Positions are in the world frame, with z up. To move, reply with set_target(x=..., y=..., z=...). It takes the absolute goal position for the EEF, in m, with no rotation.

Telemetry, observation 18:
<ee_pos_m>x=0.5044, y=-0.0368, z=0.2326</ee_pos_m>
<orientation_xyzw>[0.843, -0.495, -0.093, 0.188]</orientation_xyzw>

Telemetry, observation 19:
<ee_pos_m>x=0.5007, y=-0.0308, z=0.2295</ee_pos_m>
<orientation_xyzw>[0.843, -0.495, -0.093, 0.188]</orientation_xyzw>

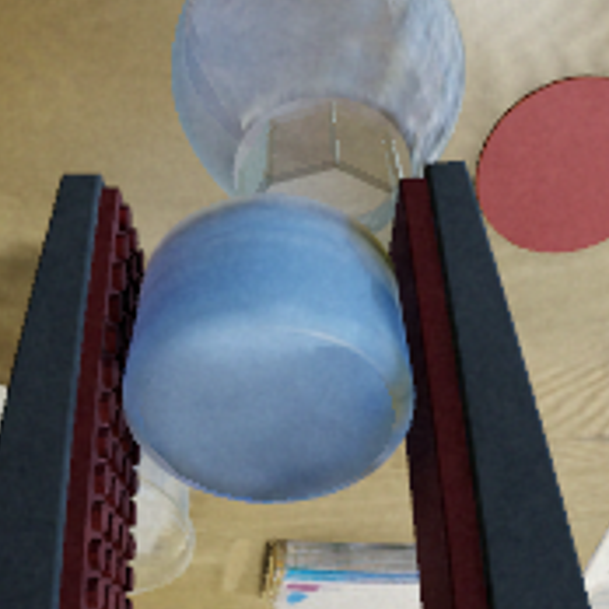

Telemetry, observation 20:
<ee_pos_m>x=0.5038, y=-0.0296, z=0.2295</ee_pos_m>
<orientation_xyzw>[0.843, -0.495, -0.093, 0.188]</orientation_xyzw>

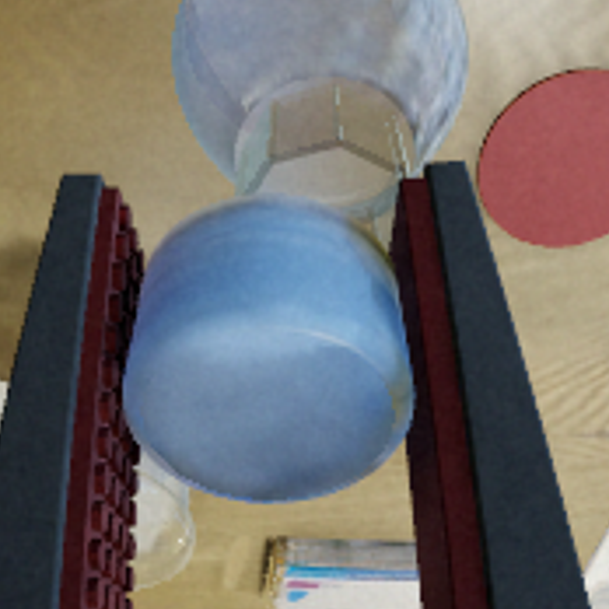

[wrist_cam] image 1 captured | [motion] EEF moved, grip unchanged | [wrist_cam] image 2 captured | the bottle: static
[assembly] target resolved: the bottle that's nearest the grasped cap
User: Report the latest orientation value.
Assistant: [0.843, -0.495, -0.093, 0.188]
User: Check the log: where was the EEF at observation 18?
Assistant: x=0.5044, y=-0.0368, z=0.2326
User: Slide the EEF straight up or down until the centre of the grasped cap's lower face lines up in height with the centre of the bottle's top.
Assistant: set_target(x=0.5038, y=-0.0296, z=0.2151)
